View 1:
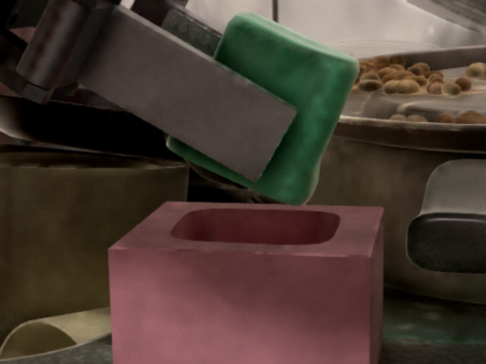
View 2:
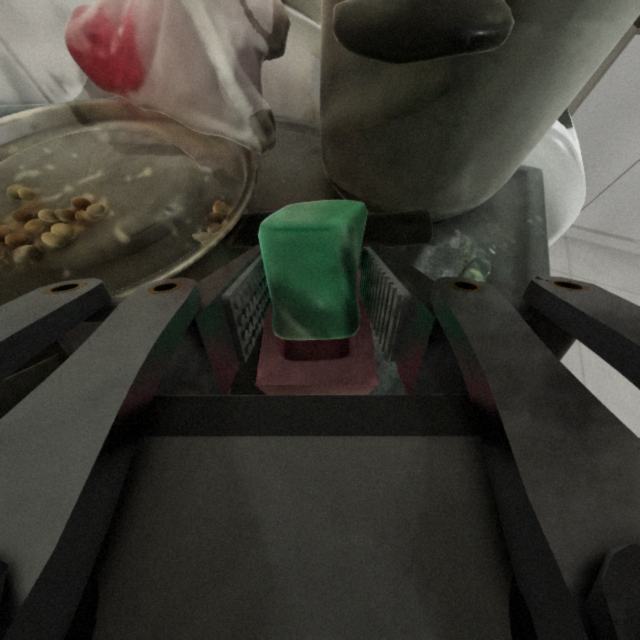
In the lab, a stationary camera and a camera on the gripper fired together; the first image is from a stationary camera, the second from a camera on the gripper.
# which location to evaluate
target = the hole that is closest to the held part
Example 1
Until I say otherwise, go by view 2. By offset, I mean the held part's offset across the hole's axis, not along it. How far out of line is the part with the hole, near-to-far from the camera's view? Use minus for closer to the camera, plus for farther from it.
-4.2 mm

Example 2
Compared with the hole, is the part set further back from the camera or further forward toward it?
Further forward

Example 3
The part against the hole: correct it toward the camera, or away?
away

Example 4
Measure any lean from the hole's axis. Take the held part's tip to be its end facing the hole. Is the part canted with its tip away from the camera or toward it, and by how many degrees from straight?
Tip toward the camera, 23°
